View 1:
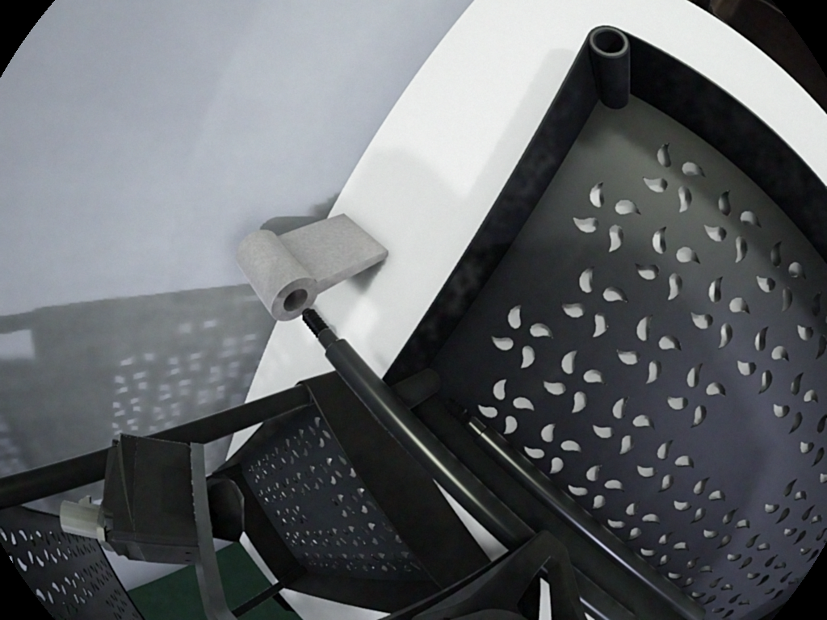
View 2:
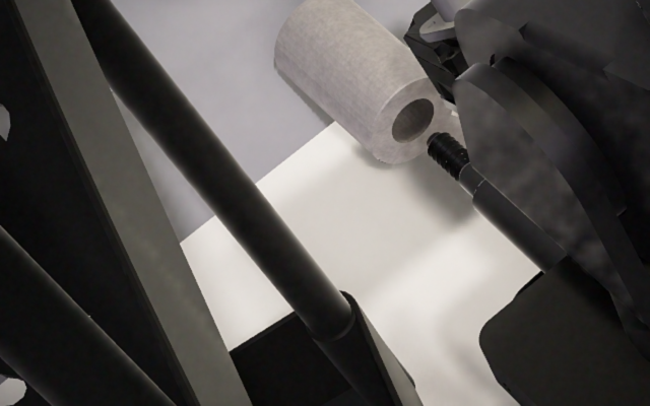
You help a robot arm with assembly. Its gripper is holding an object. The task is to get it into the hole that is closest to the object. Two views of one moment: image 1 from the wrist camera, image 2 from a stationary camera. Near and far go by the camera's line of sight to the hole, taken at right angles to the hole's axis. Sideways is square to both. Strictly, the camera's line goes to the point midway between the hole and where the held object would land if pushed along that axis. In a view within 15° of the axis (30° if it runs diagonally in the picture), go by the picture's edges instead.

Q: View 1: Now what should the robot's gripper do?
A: It's lined up and straight, so slide it straight in.
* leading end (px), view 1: (306, 311)
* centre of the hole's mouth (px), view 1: (295, 300)
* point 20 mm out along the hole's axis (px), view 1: (317, 326)
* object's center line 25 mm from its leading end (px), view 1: (335, 347)
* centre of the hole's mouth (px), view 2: (413, 120)
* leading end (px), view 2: (434, 140)
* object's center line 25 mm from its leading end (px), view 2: (490, 191)
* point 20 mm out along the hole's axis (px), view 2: (457, 160)
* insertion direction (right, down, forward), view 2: [-0.58, -0.55, 0.60]
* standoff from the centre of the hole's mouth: 9.3 mm
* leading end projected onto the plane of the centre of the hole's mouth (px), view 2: (413, 121)
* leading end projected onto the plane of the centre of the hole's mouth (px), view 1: (296, 300)
